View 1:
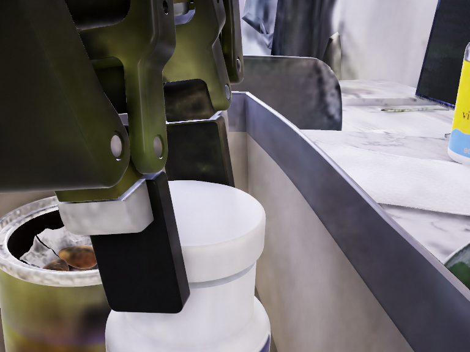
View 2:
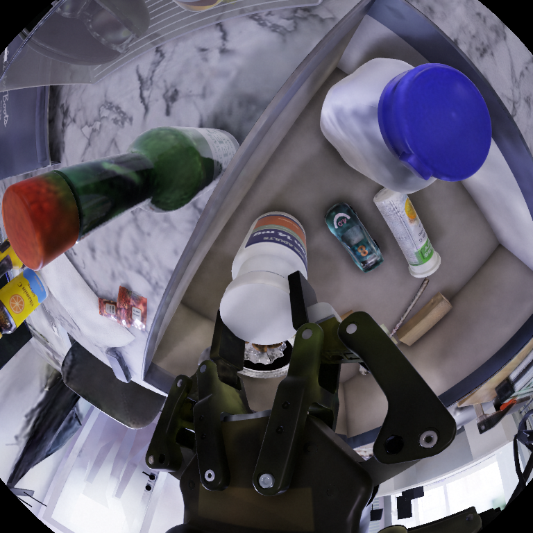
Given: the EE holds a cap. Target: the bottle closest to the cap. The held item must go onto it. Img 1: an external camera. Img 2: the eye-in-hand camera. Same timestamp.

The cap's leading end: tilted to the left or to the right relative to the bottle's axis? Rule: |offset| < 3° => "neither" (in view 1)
neither
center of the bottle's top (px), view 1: (189, 251)
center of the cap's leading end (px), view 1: (187, 240)
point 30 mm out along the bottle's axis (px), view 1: (190, 158)
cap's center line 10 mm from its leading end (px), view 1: (187, 210)
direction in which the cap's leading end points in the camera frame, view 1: [-0.04, 0.93, 0.37]
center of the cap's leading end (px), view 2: (262, 305)
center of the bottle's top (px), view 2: (263, 300)
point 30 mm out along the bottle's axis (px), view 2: (255, 337)
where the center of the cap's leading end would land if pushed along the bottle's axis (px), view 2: (263, 302)
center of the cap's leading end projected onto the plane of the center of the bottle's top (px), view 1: (187, 248)
